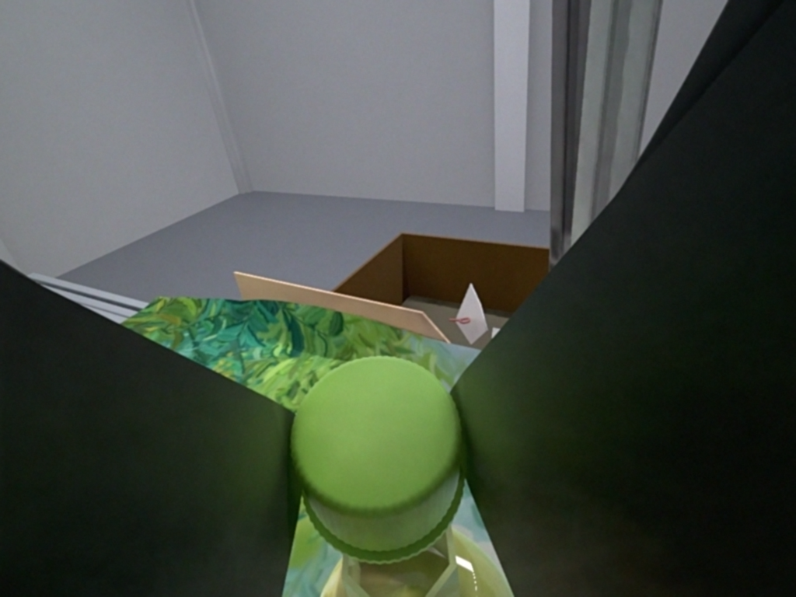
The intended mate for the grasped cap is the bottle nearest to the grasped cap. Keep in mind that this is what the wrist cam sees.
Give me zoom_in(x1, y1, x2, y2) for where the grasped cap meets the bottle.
zoom_in(200, 307, 490, 597)
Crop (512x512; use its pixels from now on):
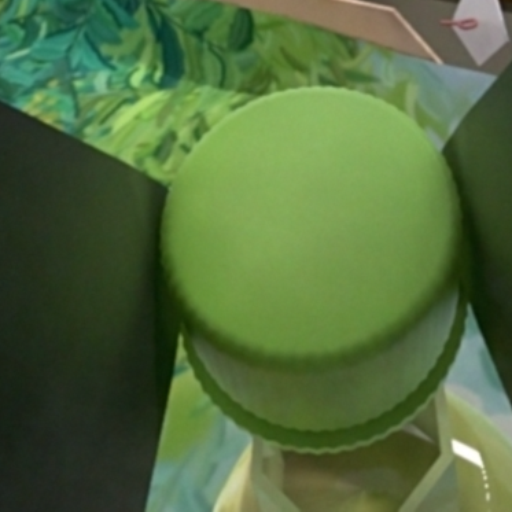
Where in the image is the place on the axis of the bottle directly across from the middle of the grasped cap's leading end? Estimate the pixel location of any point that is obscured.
(327, 310)
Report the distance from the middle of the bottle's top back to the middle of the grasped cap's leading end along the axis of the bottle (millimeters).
22.7 mm
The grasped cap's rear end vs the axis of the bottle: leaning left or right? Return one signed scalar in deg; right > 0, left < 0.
+0.8
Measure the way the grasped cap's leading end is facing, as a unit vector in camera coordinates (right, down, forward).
[0.05, 0.69, 0.72]
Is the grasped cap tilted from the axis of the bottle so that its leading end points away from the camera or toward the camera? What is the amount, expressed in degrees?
Away, 15.5°
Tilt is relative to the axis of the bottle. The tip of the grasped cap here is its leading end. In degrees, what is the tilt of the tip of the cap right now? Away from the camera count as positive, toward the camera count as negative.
+15.5°
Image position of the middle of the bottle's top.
(351, 425)
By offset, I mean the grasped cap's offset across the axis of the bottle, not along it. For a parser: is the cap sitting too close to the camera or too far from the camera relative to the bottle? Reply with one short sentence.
It is too far from the camera.
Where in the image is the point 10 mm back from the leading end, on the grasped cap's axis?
(317, 251)
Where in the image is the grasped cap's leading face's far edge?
(299, 166)
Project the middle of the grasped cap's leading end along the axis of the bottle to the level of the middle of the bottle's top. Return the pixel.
(347, 405)
